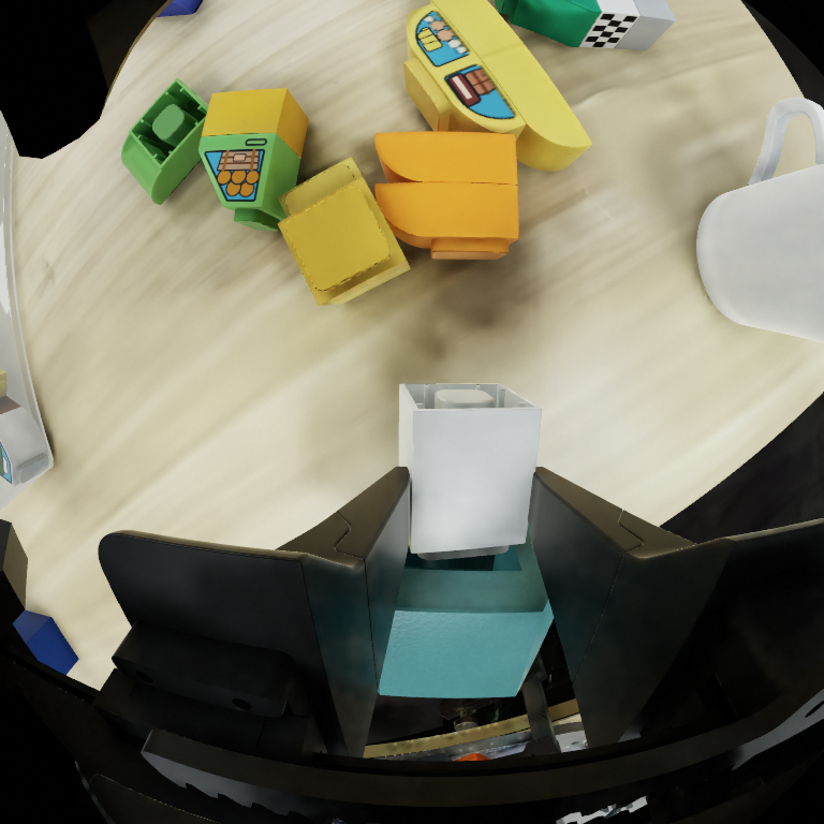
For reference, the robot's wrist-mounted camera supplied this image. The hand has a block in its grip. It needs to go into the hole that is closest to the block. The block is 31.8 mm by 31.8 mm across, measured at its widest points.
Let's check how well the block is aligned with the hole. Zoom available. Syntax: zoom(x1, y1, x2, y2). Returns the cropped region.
zoom(280, 370, 580, 670)
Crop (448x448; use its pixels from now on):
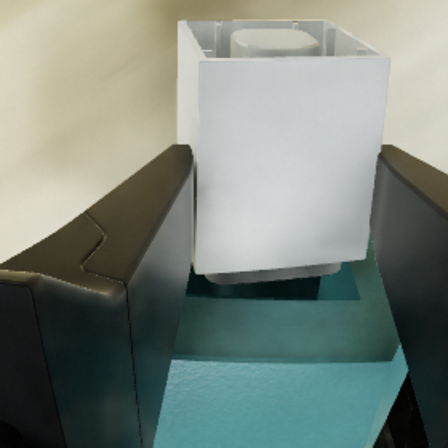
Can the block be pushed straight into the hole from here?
Not yet. Turn the block 9° clockwise, as seen from its tail end. Then push it straight in.
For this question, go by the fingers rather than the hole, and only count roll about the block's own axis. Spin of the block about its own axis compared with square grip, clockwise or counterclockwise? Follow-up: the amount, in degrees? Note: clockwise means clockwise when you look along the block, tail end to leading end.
Counterclockwise, 10°
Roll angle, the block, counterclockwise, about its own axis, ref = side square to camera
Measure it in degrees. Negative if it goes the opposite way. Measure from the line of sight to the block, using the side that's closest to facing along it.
15
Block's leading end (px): (262, 245)
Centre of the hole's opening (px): (260, 248)
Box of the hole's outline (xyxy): [168, 204, 361, 300]
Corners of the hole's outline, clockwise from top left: (179, 204), (331, 209), (361, 300), (168, 295)
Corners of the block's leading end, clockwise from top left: (189, 217), (306, 210), (345, 274), (207, 287)
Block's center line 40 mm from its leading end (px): (274, 53)
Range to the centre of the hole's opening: 12.9 cm
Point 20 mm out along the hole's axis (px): (269, 159)
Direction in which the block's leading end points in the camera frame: [-0.02, 0.97, 0.26]
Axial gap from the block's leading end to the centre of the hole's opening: 0.0010 m
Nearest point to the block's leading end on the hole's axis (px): (261, 244)
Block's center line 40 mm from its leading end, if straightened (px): (280, 53)
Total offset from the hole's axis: 0.0003 m
